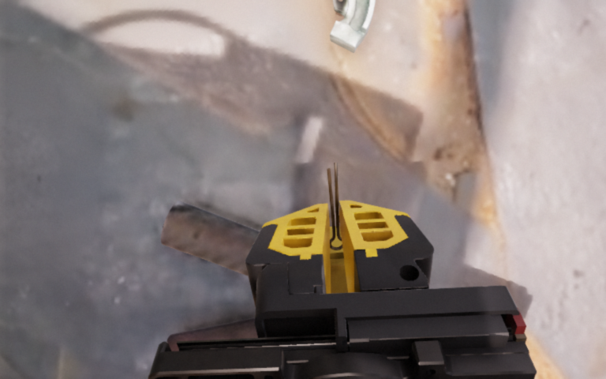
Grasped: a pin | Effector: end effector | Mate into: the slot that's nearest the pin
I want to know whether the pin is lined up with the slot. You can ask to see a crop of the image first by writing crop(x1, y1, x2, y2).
crop(290, 180, 390, 280)
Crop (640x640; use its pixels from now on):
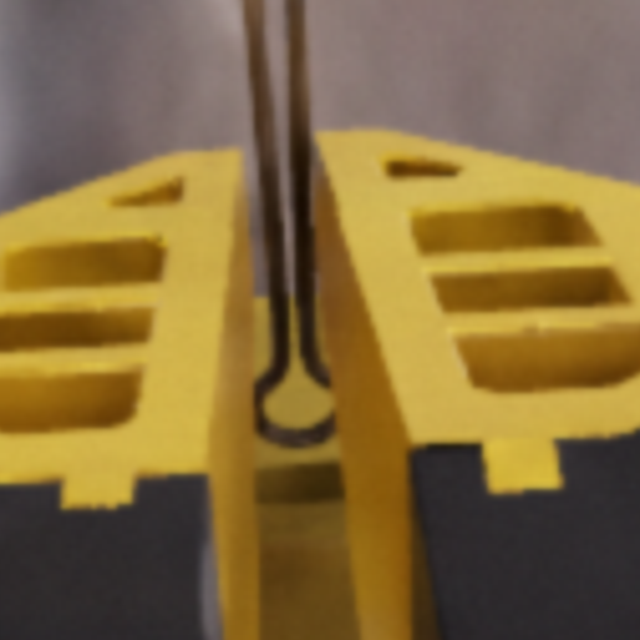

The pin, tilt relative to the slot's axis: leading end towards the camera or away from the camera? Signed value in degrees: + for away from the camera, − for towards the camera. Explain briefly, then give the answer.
If it were straight, the pin would be seen about 58° from end-on
It's seen about 49° from end-on
Its back end leans 58 - 49 = 9° towards the camera, so its leading end points away from the camera
Answer: +9
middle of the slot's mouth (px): (325, 481)
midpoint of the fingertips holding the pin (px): (287, 218)
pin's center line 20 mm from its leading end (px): (288, 237)
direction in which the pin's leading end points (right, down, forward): [0.09, 0.84, 0.54]
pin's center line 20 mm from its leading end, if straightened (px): (287, 215)
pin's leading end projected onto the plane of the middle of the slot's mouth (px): (302, 479)
